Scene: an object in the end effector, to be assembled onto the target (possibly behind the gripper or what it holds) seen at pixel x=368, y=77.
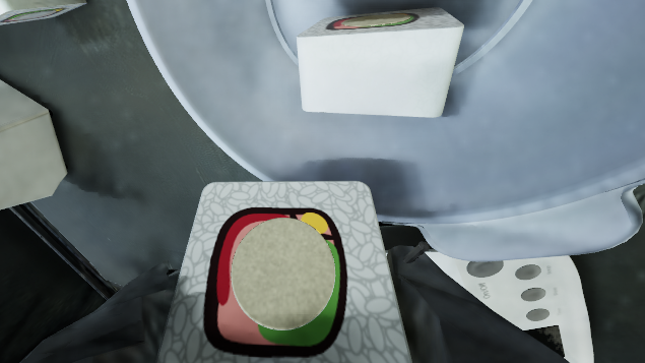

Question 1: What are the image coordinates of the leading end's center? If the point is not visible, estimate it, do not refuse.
(285, 132)
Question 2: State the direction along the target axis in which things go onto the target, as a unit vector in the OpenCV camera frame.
[0.35, -0.54, 0.77]
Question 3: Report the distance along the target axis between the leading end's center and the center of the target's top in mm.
10.6 mm
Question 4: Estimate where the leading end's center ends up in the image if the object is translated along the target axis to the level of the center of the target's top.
(296, 115)
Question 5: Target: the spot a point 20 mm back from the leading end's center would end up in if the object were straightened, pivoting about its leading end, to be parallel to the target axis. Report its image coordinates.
(253, 179)
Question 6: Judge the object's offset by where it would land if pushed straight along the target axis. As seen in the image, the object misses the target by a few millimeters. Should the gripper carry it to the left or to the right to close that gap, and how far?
To the right, 12.8 mm
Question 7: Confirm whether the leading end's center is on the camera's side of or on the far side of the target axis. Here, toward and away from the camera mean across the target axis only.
far side
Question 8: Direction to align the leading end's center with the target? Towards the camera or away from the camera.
towards
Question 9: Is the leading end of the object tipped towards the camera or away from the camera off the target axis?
towards
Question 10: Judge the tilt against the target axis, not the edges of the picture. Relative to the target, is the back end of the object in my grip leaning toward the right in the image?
Yes
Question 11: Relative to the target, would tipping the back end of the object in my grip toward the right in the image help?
No
